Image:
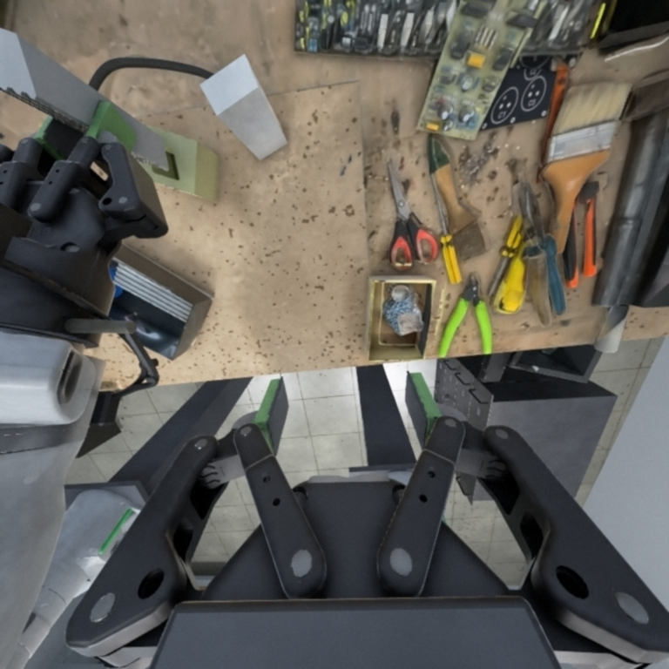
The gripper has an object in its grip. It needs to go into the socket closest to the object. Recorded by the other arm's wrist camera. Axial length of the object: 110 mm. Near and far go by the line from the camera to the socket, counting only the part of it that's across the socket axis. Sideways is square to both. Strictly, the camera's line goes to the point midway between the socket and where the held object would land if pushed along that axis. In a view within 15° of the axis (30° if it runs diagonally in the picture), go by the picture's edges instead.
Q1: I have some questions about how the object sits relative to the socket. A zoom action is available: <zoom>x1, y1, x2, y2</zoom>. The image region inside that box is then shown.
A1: <zoom>0, 0, 260, 260</zoom>
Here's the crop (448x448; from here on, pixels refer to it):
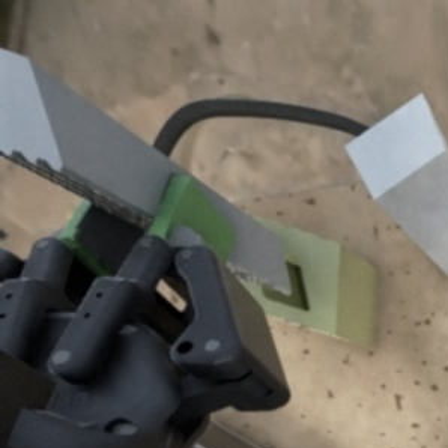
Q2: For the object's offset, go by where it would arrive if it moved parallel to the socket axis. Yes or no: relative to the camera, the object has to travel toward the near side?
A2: No
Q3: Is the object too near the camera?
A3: Yes
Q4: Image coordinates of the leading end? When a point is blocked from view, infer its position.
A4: x=261, y=259
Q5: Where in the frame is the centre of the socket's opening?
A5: x=280, y=277
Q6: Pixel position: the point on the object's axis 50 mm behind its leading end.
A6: x=178, y=210
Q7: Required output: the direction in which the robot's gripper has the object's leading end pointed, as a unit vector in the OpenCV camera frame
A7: [0.01, -0.30, 0.96]
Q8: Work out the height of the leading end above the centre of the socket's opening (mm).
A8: 19.5 mm
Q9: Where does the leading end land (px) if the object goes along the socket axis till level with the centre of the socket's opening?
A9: x=284, y=271
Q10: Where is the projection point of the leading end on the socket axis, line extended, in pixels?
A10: x=256, y=266
